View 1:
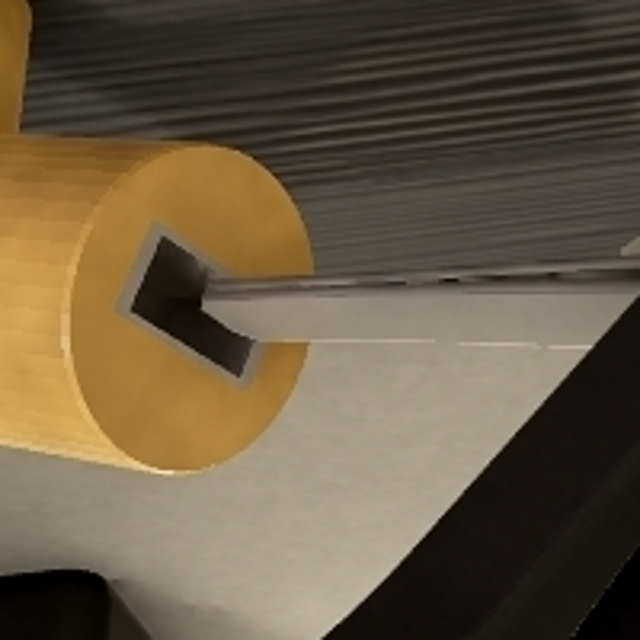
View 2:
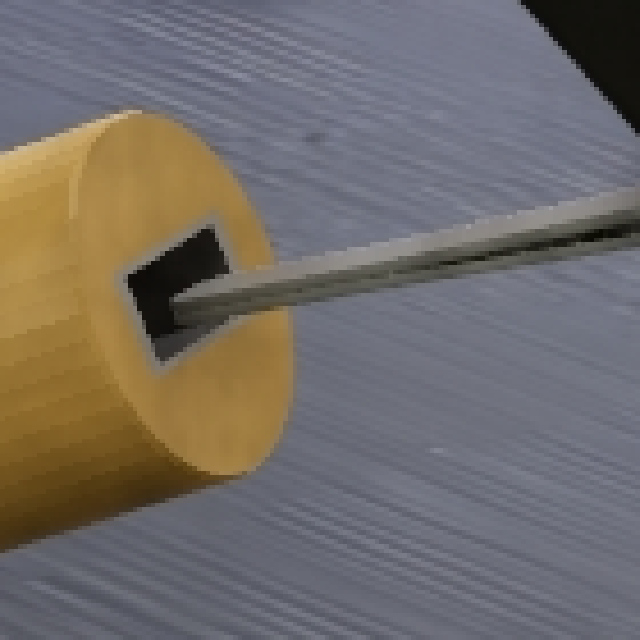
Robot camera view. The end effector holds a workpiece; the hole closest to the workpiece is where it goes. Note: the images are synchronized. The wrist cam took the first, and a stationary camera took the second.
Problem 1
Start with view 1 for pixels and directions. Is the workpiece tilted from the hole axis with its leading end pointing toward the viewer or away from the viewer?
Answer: Toward
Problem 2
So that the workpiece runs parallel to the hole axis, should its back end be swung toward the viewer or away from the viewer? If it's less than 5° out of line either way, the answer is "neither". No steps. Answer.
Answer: neither
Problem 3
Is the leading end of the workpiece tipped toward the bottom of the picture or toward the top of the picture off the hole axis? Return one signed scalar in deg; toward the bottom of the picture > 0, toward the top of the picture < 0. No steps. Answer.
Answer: +6
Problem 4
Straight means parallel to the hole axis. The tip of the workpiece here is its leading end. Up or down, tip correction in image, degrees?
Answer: Up 6°
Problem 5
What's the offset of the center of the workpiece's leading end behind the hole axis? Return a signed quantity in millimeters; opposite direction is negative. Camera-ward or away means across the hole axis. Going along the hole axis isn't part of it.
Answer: +2
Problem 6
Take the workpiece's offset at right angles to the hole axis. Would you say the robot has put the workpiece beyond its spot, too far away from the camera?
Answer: Yes
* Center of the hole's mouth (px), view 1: [202, 308]
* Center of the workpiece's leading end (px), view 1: [220, 310]
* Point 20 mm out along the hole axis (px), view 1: [382, 328]
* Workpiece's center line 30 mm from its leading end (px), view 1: [515, 305]
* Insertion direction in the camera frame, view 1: [-0.85, -0.04, 0.52]
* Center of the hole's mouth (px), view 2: [185, 293]
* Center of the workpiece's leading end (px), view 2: [186, 304]
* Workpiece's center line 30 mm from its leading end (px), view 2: [539, 235]
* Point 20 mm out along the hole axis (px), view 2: [410, 220]
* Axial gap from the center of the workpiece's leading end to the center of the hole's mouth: 1 mm
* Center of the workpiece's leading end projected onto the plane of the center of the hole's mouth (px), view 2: [179, 306]
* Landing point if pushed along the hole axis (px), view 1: [215, 310]
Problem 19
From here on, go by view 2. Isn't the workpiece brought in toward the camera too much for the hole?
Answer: Yes
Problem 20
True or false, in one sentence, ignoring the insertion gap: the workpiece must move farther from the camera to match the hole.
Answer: True, it must move farther from the camera.
